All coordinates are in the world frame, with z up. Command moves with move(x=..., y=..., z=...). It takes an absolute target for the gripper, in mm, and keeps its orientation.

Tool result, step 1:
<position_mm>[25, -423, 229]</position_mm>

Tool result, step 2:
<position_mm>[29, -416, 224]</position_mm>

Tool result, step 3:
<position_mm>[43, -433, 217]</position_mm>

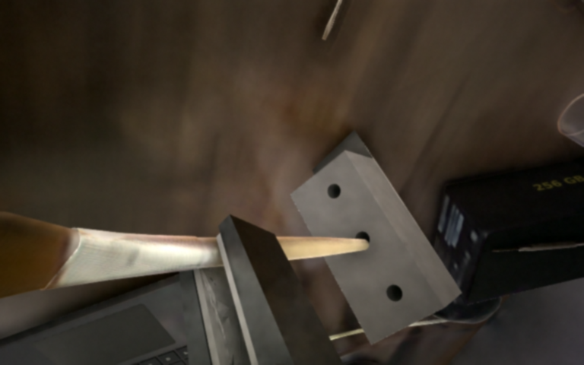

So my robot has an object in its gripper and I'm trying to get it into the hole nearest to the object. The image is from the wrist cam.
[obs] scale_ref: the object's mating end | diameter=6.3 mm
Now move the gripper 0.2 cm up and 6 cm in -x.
move(x=-17, y=-433, z=219)
